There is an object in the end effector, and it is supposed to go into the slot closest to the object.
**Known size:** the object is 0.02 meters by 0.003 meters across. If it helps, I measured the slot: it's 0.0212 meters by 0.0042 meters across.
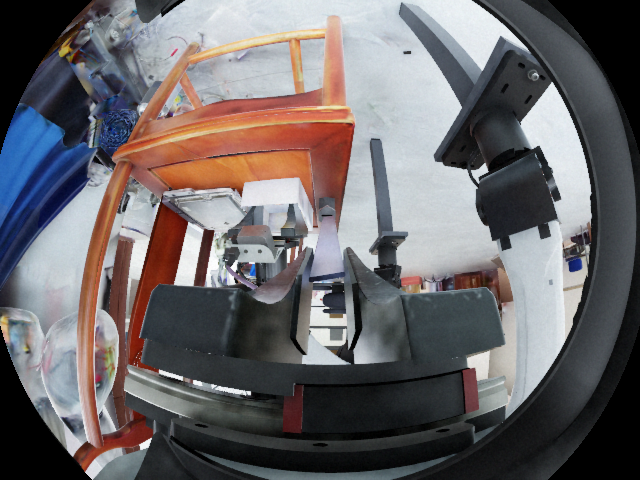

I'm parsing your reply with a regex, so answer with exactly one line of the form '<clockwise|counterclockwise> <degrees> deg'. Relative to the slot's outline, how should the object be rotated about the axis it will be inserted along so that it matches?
clockwise 10.6 deg

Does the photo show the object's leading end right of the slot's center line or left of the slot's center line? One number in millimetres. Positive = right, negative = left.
2.5

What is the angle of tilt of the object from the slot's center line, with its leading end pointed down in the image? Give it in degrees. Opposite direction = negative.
1.1

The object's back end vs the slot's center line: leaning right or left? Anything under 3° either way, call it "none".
none

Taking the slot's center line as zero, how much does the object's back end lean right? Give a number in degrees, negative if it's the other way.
-1.2

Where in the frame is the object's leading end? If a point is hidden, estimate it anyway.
(328, 217)

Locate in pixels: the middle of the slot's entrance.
(327, 216)

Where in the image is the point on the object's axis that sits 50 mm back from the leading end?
(328, 220)

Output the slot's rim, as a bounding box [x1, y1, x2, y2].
[321, 214, 332, 217]

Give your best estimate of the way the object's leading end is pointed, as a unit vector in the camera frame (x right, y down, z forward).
[0.04, -0.21, 0.98]

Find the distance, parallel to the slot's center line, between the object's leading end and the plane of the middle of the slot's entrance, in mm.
Can't tell exactly from nearly end-on: probably 0 to 26 mm. A side view would settle it.

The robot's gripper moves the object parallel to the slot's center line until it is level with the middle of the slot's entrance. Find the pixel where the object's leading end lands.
(328, 217)
